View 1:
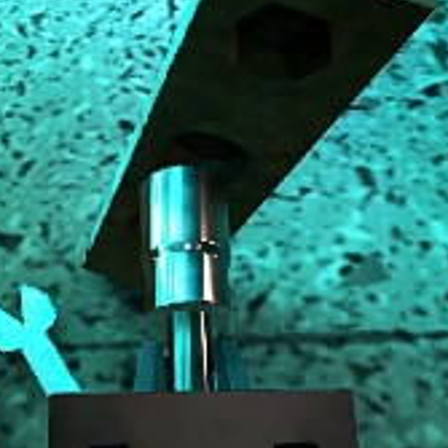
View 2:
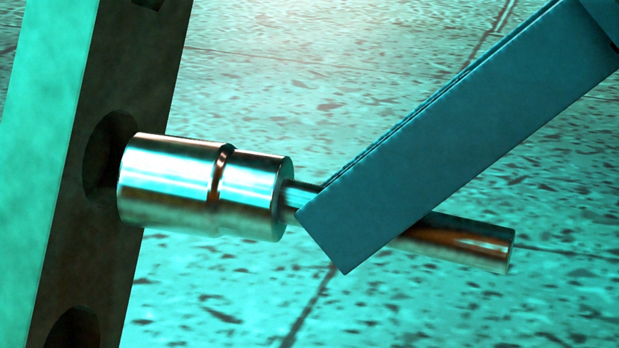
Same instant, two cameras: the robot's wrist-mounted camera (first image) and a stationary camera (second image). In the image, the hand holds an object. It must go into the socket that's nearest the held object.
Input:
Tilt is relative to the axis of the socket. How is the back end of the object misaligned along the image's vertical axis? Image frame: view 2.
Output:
Tilted up

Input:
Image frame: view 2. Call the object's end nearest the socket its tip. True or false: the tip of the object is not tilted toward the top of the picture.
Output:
True

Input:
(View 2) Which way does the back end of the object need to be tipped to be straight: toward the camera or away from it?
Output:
The back end needs to be tipped toward the camera.

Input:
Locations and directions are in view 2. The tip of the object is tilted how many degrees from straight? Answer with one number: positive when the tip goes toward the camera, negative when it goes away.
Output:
+13°

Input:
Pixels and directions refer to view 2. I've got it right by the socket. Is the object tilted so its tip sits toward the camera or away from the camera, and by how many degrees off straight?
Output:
Tip toward the camera, 13°

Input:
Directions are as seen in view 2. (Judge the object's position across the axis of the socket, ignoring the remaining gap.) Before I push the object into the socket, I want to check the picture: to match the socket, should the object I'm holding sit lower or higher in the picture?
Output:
higher

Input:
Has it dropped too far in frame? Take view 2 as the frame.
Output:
Yes

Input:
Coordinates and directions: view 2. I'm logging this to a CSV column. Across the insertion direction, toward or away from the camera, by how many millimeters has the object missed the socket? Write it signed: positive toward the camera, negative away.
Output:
4.5

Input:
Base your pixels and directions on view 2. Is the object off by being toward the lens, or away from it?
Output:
Toward the lens, 4.5 mm.
